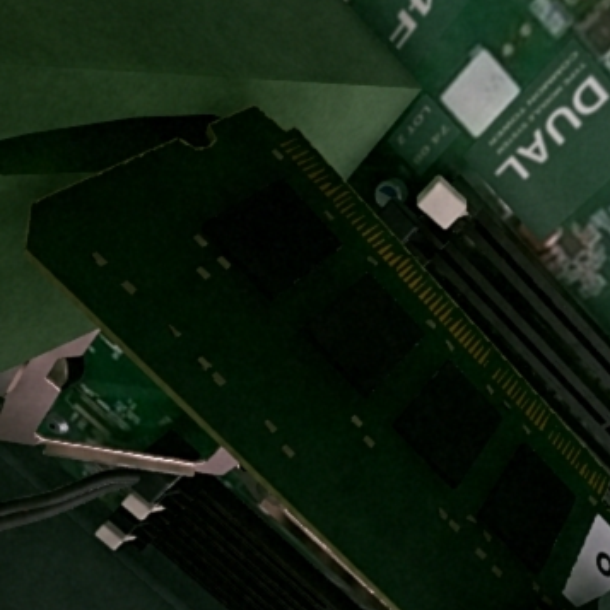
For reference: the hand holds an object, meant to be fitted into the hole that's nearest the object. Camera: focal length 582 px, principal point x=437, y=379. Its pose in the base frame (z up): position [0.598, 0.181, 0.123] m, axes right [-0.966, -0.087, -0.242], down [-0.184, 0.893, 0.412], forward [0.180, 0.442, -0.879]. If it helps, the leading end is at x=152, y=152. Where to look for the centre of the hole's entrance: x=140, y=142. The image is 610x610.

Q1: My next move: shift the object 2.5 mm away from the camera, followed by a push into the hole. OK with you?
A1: Yes. It's already straight, so go ahead.
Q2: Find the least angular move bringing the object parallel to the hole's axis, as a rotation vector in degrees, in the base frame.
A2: [0, 0, 1]
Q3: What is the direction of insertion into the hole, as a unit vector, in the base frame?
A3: [0.77, -0.63, 0.00]
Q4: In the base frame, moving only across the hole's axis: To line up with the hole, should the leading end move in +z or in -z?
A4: -z
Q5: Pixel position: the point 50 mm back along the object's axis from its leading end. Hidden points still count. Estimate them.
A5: x=500, y=514
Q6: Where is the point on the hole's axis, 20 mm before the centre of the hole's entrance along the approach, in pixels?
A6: x=289, y=291
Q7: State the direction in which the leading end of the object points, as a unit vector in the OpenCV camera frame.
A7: [-0.67, -0.72, -0.16]
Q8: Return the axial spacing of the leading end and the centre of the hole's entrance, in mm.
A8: 2.4 mm
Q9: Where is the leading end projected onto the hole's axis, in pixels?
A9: x=159, y=161
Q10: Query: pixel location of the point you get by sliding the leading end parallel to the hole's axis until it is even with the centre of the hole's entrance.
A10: x=133, y=132
